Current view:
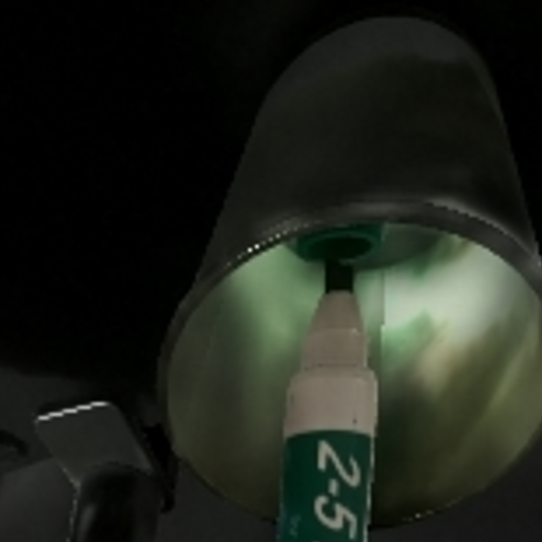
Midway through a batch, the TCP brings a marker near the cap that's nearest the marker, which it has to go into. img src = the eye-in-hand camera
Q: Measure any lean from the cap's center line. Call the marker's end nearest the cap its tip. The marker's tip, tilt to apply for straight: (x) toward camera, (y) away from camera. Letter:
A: x
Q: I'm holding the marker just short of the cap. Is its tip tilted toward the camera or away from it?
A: Away from the camera.
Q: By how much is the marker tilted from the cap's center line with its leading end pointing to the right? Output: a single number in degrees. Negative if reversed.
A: 1
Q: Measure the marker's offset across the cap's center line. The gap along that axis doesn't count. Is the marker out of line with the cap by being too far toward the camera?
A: Yes
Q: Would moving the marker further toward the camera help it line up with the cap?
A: No
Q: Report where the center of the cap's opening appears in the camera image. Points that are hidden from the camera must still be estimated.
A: (338, 248)
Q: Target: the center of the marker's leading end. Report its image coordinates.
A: (337, 260)
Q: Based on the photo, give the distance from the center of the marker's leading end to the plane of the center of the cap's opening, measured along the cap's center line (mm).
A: 3.6
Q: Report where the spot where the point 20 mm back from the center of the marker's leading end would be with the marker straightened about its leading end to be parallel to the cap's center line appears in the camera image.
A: (331, 383)
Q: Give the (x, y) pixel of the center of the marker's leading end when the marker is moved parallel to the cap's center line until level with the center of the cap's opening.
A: (338, 236)
